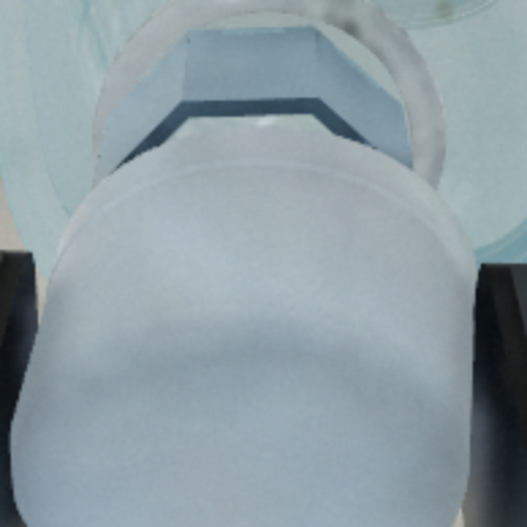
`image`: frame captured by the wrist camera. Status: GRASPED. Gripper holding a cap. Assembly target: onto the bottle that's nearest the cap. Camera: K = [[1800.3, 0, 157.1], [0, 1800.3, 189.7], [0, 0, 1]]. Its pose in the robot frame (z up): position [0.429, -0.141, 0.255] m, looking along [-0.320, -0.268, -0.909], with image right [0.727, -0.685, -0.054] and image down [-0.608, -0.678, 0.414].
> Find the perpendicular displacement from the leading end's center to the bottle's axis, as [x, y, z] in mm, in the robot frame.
[-0.6, 0.2, 0.0]
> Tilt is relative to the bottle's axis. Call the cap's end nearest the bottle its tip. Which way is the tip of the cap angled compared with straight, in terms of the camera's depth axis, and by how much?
Toward the camera, 15.2°
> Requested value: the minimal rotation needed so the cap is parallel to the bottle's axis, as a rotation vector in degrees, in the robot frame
[-11, 11, 0]
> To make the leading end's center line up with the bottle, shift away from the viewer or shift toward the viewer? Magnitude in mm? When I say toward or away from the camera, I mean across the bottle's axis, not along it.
0.3 mm away
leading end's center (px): (263, 290)
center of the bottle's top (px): (256, 248)
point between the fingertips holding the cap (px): (251, 412)
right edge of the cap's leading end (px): (476, 293)
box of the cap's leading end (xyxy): [53, 124, 477, 433]
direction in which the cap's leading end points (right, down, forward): [0.06, -0.64, 0.77]
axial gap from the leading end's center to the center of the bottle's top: 7.8 mm
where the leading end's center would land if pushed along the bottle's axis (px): (263, 244)
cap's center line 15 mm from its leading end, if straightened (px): (263, 392)
